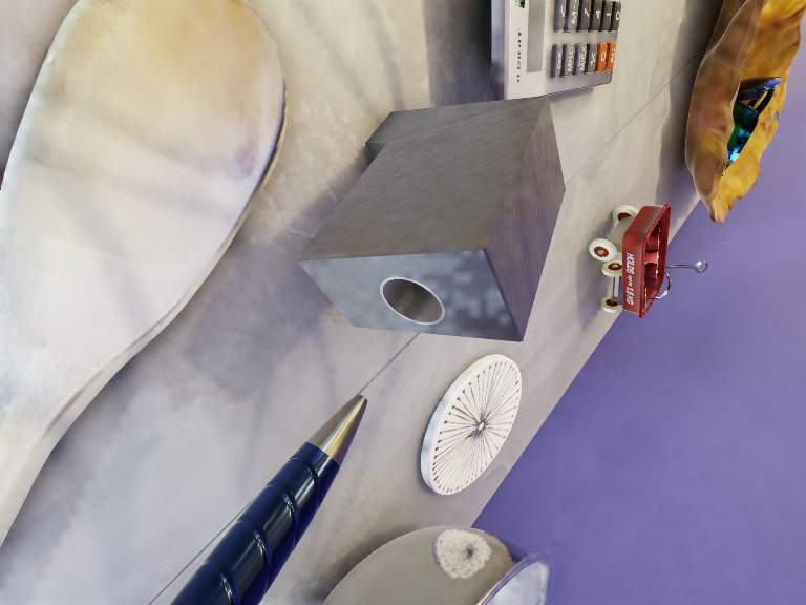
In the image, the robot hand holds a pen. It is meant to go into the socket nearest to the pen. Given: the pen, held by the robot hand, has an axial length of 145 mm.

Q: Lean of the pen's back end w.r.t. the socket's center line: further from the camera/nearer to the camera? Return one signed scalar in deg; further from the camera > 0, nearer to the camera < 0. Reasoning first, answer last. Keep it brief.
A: If it were straight, the pen would be seen about 75° from end-on
It's seen about 70° from end-on
Its back end leans 75 - 70 = 5° nearer to the camera, so its leading end points further from the camera
=> -5
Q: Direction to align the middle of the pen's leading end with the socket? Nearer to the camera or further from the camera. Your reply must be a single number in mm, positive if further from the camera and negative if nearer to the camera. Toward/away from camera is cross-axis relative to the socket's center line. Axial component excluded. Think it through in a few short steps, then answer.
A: Leading end at (362, 398), socket at (411, 302)
Gap along the axis ≈ 26.4 mm
Pushed straight in, it lands at (409, 305)
Its miss has a component of 3.4 px further from the camera
Scale that way ≈ 2.06 px/mm
Offset = 3.4 / 2.06 = 1.7 mm
=> -1.7
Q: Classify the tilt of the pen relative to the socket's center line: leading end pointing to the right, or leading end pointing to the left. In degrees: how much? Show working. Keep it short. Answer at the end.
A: Leading end at (362, 398)
30 mm back along its center line: (261, 540)
If it were straight, that would be at (283, 553)
The difference has a component of 24.9 px to the left
At about 5.85 px/mm, that's 24.9 / 5.85 = 4.3 mm
Its back end leans asin(4.3 / 30) = 8° that way, so its leading end points to the right
=> Right, 8°
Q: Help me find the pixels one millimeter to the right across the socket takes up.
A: 4.0
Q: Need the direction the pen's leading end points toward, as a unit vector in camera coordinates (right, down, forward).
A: [0.50, -0.64, 0.59]
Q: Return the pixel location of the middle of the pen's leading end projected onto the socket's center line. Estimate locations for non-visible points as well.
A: (363, 396)
